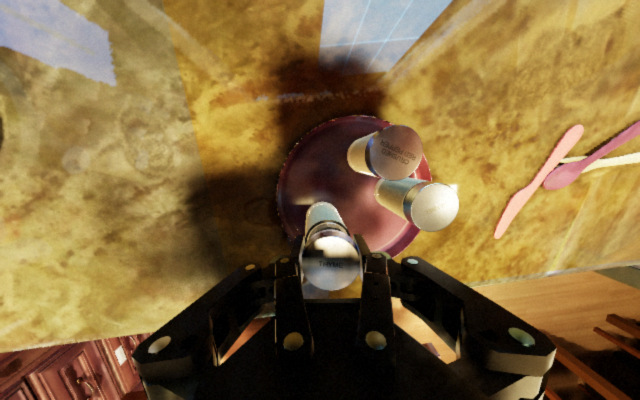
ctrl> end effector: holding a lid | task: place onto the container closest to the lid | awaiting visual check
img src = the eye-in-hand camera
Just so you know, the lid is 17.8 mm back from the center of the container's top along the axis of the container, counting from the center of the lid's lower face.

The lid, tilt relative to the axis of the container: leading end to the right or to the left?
right
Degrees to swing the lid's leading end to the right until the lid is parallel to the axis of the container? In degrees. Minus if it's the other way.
-5
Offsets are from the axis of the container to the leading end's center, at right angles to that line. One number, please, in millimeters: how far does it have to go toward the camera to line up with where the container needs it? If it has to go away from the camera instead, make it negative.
-1.7 mm
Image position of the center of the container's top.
x=329, y=247
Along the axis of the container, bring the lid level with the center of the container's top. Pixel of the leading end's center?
x=328, y=245
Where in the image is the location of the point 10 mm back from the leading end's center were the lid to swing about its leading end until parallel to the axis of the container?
x=331, y=262
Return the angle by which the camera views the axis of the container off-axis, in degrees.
27
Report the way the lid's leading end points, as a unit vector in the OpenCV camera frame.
[0.03, -0.19, 0.98]
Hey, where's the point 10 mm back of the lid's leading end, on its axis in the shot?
x=330, y=262
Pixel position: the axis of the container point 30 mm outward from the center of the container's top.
x=333, y=266
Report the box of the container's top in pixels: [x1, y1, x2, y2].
[307, 227, 350, 266]
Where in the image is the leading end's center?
x=330, y=255
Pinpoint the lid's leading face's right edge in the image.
x=357, y=250
